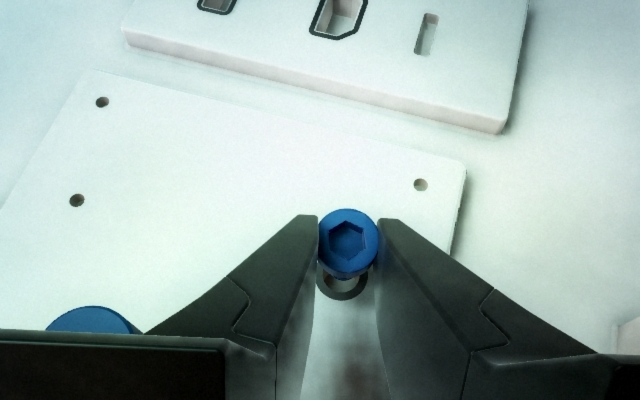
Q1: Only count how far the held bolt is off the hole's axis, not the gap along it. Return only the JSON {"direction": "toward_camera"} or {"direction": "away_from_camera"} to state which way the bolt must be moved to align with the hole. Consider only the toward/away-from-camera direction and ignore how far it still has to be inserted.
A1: {"direction": "toward_camera"}

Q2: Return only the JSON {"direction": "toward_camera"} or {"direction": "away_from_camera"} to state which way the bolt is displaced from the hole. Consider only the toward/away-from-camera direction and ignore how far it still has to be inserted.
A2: {"direction": "away_from_camera"}

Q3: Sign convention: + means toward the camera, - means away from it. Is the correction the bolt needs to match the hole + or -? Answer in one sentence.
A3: The correction is +.

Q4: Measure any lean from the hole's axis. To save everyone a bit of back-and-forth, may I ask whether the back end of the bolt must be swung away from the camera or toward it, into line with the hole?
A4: Away
